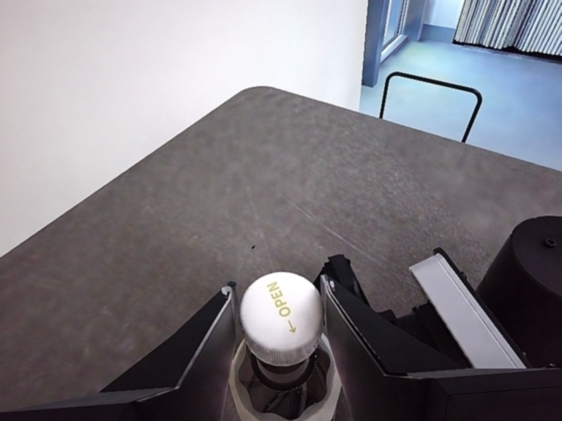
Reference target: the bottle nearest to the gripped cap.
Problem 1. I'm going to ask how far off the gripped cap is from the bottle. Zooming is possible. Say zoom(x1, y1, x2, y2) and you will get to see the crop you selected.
zoom(220, 261, 380, 421)
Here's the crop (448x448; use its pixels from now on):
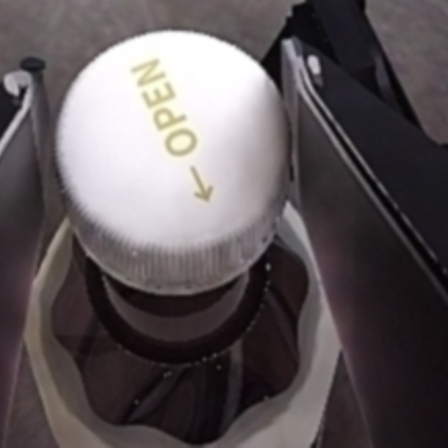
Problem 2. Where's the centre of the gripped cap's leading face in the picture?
(175, 180)
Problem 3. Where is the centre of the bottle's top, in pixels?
(172, 233)
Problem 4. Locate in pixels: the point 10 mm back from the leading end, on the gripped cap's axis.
(173, 147)
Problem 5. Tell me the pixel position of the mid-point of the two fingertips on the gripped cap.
(169, 86)
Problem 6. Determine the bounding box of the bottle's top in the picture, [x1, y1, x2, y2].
[94, 158, 249, 316]
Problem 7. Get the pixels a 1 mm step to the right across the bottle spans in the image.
6.4
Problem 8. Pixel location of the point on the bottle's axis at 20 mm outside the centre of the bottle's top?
(165, 182)
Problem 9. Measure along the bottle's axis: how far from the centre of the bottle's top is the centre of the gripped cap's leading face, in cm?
2.50 cm
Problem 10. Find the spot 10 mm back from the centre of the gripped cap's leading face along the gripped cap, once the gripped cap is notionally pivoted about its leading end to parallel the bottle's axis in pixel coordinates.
(171, 148)
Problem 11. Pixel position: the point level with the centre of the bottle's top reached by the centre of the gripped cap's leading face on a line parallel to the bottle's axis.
(183, 245)
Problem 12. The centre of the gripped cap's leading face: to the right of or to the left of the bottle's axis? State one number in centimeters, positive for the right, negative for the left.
0.14
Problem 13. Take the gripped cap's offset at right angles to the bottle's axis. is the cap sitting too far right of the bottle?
yes
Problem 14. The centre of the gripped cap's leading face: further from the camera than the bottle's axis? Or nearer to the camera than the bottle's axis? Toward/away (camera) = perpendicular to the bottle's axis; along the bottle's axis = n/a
Nearer
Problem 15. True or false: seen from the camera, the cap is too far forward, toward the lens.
True
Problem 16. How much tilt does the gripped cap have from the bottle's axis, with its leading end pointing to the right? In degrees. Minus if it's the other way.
-1
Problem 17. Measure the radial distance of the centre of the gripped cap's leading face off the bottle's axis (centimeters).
0.25 cm
